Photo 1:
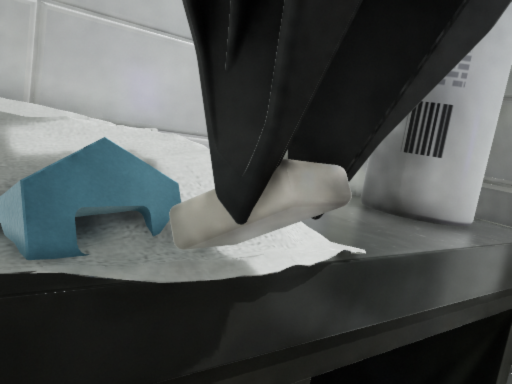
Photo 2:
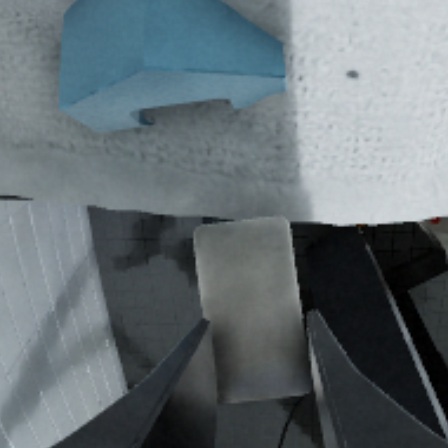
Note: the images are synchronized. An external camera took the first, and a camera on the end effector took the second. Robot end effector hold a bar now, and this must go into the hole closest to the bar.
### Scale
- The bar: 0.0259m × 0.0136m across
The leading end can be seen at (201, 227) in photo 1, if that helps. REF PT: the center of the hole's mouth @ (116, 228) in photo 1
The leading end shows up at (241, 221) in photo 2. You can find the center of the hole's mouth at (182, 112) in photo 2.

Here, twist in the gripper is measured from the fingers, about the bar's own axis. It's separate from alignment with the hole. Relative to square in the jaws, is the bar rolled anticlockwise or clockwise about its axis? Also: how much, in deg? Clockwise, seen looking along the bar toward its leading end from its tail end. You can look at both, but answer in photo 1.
0 degrees
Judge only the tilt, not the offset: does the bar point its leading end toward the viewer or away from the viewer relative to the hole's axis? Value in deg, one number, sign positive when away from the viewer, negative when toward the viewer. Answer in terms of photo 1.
-1
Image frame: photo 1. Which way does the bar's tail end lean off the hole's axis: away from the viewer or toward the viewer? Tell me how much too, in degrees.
1 degree away
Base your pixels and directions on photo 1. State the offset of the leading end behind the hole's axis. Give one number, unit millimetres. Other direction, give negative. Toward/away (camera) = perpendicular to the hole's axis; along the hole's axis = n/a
10.6
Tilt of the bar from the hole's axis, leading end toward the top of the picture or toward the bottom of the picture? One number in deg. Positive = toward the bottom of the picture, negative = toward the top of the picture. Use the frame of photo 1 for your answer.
2
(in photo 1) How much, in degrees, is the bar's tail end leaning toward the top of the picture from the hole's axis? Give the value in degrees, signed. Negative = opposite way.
2
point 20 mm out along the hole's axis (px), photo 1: (146, 216)
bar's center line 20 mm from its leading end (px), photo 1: (244, 210)
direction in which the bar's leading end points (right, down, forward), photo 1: [-0.69, 0.29, 0.66]
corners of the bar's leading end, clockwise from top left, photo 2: (191, 225), (285, 213), (286, 218), (201, 229)
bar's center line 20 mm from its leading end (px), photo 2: (250, 295)
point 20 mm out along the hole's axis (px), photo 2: (187, 185)
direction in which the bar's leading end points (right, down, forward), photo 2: [-0.15, -0.96, 0.22]
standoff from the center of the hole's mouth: 30.4 mm
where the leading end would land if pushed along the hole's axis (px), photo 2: (230, 112)
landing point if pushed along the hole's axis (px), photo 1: (150, 243)
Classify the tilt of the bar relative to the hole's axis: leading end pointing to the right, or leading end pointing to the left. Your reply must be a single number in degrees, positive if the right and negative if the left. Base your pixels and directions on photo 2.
0
